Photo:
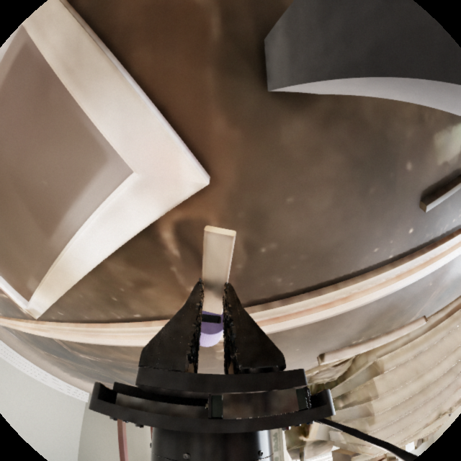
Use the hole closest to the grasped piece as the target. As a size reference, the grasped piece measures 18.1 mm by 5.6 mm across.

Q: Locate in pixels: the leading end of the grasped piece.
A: (212, 309)

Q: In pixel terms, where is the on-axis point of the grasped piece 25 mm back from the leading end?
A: (213, 291)

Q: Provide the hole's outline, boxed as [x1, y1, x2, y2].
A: [198, 313, 220, 323]

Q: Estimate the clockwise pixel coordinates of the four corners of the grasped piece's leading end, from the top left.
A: (202, 304), (223, 309), (222, 314), (200, 310)

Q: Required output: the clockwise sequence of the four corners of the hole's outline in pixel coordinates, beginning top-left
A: (198, 313), (220, 316), (220, 323), (198, 320)

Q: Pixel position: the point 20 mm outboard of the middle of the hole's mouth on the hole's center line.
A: (212, 307)

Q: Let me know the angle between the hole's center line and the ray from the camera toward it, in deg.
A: 30

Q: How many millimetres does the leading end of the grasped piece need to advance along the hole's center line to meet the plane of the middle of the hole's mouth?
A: 20.5 mm

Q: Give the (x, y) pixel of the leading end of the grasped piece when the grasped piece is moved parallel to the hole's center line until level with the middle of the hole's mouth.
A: (209, 321)

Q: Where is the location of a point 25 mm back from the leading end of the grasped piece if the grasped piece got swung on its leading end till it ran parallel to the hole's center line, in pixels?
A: (216, 292)

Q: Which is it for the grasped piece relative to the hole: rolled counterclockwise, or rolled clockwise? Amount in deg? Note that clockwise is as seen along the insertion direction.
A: 11° clockwise

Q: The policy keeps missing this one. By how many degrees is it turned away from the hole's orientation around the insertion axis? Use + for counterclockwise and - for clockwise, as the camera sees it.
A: -11°

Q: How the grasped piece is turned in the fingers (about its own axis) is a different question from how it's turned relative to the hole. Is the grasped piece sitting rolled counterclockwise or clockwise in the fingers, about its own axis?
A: clockwise

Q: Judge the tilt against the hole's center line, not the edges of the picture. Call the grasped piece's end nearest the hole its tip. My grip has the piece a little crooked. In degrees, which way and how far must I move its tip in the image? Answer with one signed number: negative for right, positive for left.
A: 5°

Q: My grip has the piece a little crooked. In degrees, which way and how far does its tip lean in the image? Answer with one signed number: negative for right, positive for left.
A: -5°

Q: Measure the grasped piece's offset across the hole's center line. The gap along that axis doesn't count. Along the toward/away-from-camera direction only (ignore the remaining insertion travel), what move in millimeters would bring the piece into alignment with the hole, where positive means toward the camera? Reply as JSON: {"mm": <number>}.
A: {"mm": -2.8}

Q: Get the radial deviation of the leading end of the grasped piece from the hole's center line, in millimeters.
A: 2.8
